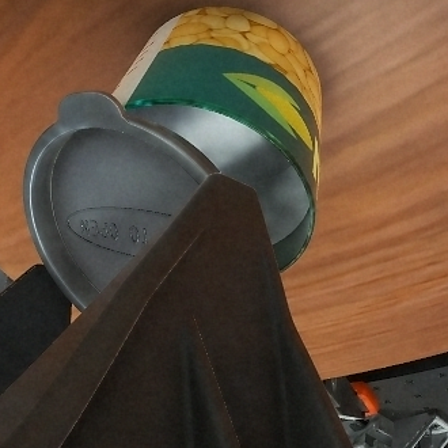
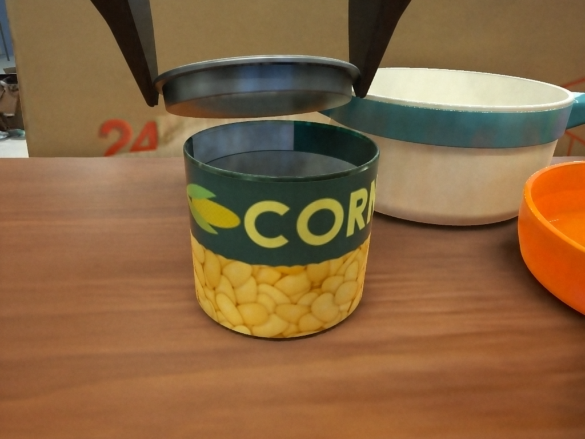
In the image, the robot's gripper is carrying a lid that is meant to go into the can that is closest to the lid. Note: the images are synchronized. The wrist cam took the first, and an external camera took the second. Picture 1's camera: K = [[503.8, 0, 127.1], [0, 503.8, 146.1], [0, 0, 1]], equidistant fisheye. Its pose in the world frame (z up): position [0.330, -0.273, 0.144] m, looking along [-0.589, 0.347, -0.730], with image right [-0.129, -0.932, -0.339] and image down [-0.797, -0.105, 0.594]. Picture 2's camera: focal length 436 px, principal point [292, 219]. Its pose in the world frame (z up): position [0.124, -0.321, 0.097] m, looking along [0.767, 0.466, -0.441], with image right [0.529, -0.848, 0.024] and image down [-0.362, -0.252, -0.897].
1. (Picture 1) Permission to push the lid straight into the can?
No. Tilt the lid's tail end 18° right and 8° away from the camera, pivoting on its leading end. Shift the lid 8.4 mm right and 2.8 mm toward the camera. Then guide it straight in.
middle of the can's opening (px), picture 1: [188, 208]
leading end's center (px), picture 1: [142, 232]
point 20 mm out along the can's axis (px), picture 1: [166, 268]
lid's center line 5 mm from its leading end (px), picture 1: [130, 241]
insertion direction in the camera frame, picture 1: [0.34, -0.59, 0.73]
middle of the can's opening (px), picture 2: [282, 143]
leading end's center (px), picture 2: [260, 107]
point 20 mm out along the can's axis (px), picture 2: [283, 79]
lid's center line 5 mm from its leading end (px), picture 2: [259, 91]
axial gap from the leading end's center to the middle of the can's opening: 10.4 mm
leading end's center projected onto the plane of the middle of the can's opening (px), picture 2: [260, 138]
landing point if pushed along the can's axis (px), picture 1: [155, 203]
